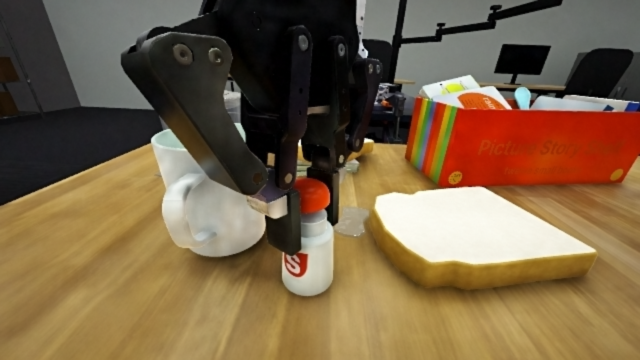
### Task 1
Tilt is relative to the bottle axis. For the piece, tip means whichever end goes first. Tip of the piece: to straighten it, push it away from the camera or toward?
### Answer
Away
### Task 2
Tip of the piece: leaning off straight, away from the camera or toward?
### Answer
Toward
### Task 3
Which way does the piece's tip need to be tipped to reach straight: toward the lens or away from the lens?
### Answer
Away from the lens, by 3°.
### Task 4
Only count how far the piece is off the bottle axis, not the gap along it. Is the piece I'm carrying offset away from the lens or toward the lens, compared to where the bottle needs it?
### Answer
It's offset away from the lens.
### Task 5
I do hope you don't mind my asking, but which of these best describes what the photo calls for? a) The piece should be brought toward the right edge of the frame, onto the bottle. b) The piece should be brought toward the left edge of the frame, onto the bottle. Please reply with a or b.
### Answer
a
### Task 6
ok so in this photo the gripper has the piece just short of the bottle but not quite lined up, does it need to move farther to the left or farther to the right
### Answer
farther to the right
